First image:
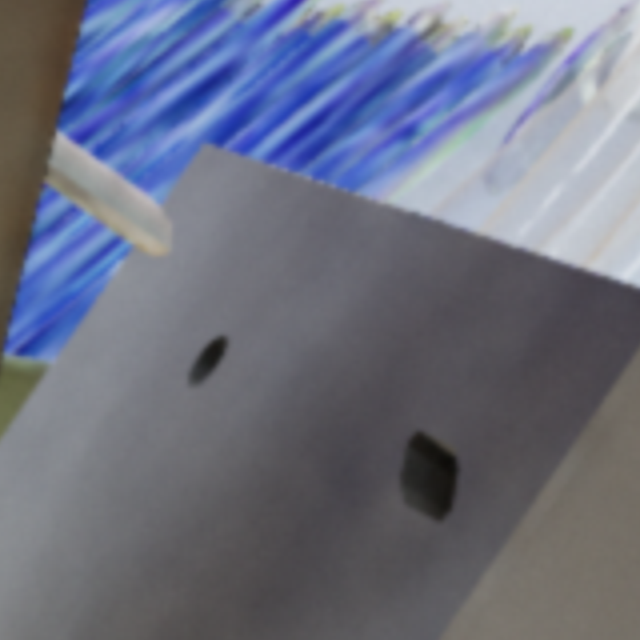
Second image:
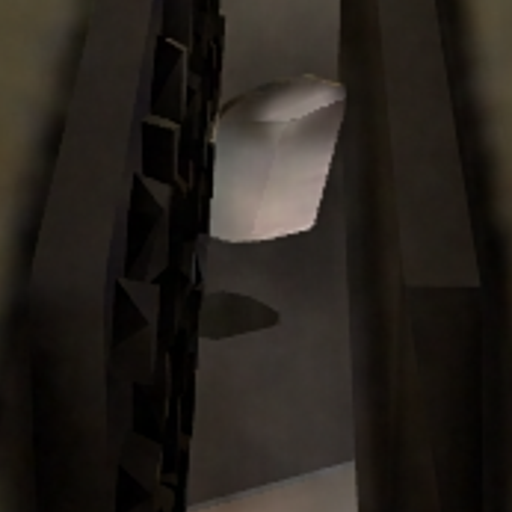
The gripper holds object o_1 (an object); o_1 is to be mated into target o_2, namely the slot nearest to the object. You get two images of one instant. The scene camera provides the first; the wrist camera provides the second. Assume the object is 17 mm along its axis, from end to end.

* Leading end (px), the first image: (162, 236)
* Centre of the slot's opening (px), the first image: (429, 475)
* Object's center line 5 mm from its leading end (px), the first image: (69, 170)
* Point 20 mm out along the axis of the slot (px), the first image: (69, 219)
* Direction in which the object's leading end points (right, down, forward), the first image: [0.78, 0.53, 0.32]
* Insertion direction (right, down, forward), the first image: [0.78, 0.53, 0.33]
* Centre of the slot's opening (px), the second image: (219, 315)
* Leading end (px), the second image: (250, 231)
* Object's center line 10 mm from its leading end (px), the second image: (272, 150)
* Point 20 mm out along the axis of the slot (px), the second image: (254, 176)
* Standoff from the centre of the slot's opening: 16 mm
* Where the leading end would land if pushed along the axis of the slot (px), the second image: (222, 340)
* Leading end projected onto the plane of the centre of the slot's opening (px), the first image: (452, 444)
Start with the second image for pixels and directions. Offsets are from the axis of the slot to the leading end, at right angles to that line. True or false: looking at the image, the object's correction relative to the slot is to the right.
False
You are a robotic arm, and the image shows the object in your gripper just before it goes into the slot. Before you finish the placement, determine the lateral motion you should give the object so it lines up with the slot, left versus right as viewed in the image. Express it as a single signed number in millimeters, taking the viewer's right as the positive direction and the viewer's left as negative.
-1 mm
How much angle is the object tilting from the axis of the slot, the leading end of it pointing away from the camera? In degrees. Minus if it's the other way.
0
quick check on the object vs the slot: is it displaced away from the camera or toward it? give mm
toward the camera, 2 mm
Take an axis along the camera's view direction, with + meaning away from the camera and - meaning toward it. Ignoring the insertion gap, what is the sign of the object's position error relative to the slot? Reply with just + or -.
-
